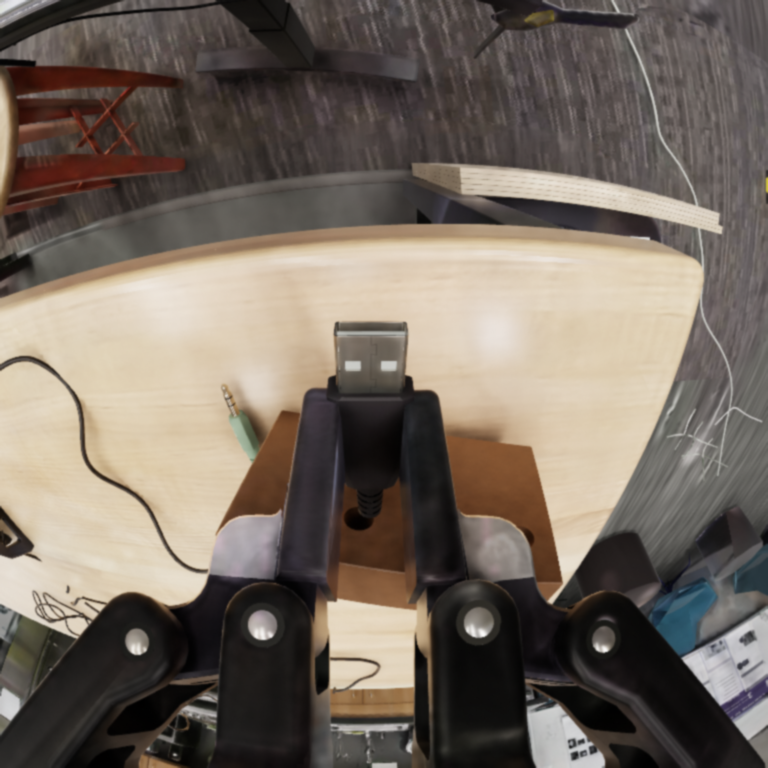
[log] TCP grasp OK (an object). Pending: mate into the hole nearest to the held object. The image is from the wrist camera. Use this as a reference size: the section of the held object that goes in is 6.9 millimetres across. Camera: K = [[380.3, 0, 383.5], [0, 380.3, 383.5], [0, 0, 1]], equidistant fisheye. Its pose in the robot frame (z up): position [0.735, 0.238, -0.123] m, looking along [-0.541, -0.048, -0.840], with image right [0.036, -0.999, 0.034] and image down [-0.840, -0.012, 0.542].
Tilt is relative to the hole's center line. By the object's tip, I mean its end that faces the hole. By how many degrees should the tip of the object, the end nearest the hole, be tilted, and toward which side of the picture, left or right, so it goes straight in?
3° to the left

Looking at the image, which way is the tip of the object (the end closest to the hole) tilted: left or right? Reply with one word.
right

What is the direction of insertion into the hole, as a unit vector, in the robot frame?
[-1.00, 0.06, 0.00]
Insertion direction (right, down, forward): [-0.10, 0.84, 0.54]
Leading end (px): (369, 508)
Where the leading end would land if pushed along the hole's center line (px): (366, 534)
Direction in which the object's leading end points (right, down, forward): [-0.03, 0.75, 0.66]

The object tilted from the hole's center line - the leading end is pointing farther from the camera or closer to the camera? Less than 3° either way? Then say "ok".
Farther
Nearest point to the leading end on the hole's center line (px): (361, 491)

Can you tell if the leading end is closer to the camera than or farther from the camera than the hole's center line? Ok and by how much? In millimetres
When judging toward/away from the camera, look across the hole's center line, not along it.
Closer, 5.8 mm

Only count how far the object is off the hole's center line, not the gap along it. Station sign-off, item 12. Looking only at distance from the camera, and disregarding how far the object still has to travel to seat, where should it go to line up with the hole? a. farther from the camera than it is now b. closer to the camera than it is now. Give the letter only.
a
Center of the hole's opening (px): (358, 518)
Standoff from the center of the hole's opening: 12.6 mm

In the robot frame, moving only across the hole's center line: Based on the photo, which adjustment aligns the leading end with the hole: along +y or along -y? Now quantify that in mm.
+y, 2.4 mm
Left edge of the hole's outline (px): (343, 516)

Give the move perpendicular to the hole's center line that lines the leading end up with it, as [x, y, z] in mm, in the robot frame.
[0.1, 2.4, -6.0]
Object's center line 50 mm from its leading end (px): (370, 362)
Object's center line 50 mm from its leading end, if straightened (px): (389, 341)
